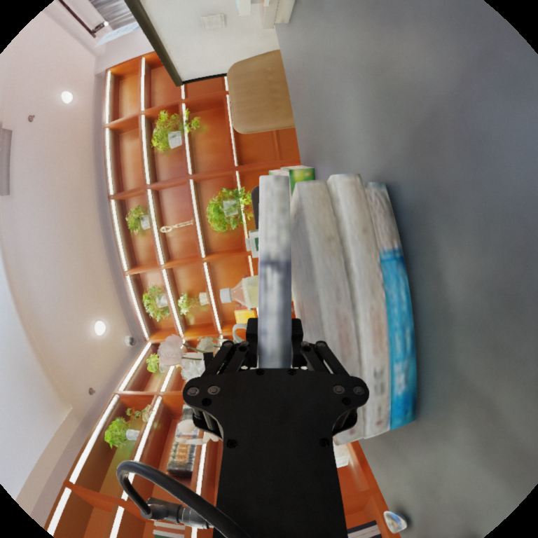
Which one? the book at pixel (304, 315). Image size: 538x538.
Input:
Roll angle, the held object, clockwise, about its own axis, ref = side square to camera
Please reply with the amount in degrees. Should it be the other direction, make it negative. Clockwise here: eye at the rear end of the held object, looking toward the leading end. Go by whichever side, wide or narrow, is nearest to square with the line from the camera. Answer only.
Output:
+7

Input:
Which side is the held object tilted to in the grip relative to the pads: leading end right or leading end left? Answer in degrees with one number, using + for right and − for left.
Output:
+90

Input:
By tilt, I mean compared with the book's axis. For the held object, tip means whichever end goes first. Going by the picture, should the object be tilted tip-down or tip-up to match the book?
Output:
tip-up

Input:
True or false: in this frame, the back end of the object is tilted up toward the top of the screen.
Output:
True

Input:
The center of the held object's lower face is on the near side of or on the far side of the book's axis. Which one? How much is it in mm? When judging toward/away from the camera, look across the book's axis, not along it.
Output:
Hard to tell from this view: somewhere between 37.0 mm to the near side and 9.0 mm to the near side. I'd look again from closer, or from another side.

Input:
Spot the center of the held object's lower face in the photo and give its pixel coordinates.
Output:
(283, 326)

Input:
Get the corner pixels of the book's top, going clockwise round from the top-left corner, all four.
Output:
(295, 181), (335, 446), (306, 386), (281, 230)

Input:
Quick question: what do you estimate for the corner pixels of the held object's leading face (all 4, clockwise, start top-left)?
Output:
(289, 175), (287, 477), (278, 397), (279, 237)

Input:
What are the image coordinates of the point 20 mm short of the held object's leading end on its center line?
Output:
(263, 326)

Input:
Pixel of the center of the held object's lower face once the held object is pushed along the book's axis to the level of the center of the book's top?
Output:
(308, 322)

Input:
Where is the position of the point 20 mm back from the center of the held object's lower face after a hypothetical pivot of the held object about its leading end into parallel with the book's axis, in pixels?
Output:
(263, 330)
